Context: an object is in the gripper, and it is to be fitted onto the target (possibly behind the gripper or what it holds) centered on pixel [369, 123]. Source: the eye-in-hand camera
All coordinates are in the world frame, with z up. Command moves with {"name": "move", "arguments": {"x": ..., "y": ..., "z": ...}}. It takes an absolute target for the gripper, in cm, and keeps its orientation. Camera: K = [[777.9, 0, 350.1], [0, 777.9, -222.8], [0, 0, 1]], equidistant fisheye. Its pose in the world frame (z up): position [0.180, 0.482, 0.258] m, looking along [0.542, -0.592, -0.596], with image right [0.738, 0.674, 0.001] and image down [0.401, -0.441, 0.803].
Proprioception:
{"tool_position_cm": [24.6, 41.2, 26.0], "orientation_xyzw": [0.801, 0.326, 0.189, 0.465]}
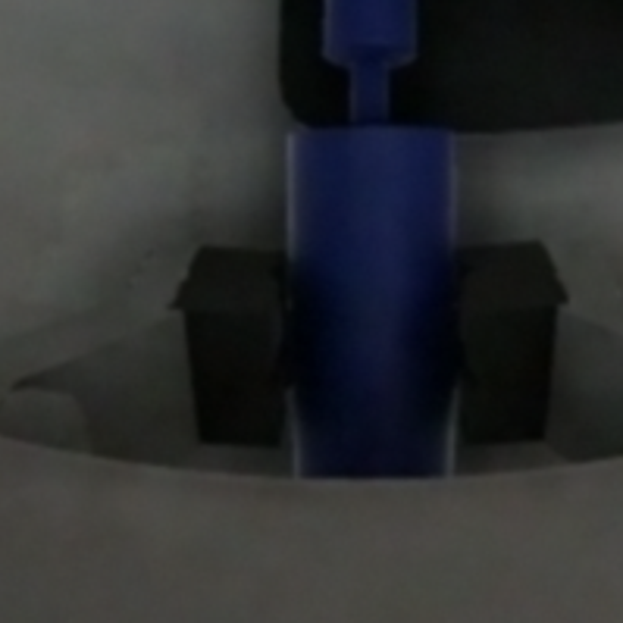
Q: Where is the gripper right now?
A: [24.6, 41.2, 26.0]
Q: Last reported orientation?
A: [0.801, 0.326, 0.189, 0.465]
